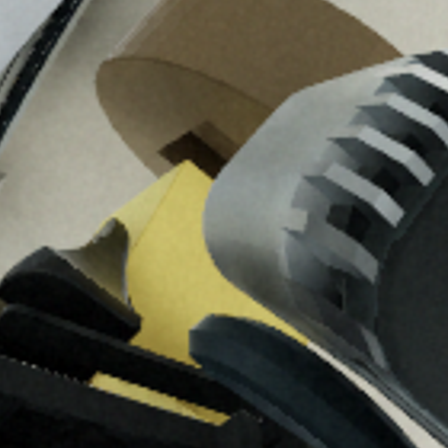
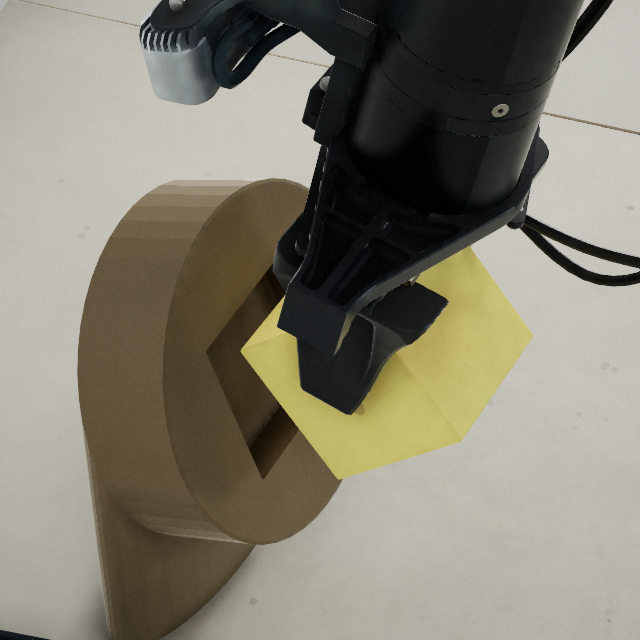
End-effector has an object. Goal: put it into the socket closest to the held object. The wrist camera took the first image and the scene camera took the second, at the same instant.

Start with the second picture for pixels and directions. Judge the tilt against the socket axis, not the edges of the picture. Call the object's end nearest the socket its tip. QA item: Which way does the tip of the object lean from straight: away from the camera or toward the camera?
The tip leans 13° away from the camera.
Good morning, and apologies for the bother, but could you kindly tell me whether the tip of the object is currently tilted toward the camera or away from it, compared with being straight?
Away
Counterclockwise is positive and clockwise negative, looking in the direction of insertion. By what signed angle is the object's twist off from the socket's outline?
-3°
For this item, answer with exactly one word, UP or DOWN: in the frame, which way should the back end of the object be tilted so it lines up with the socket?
DOWN
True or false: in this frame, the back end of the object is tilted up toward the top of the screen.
True
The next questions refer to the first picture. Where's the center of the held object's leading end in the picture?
(210, 248)
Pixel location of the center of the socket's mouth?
(247, 195)
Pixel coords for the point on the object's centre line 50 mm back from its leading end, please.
(144, 377)
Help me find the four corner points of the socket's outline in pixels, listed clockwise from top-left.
(156, 151), (208, 119), (356, 249), (274, 249)
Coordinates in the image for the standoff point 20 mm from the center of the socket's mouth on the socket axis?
(214, 241)
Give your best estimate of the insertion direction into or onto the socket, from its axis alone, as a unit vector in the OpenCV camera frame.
[0.58, -0.81, 0.13]
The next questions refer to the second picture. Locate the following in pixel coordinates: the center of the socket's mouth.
(275, 361)
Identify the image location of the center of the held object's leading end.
(328, 364)
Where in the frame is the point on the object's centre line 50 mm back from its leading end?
(428, 327)
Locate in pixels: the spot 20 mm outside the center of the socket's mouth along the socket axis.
(321, 364)
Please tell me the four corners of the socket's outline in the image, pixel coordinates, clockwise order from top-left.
(287, 243), (340, 371), (262, 480), (205, 351)
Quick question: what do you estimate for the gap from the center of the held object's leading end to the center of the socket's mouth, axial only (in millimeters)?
22.6 mm
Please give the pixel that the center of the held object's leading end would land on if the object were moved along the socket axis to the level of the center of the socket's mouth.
(275, 361)
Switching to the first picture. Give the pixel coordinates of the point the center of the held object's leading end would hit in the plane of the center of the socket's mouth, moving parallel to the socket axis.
(247, 195)
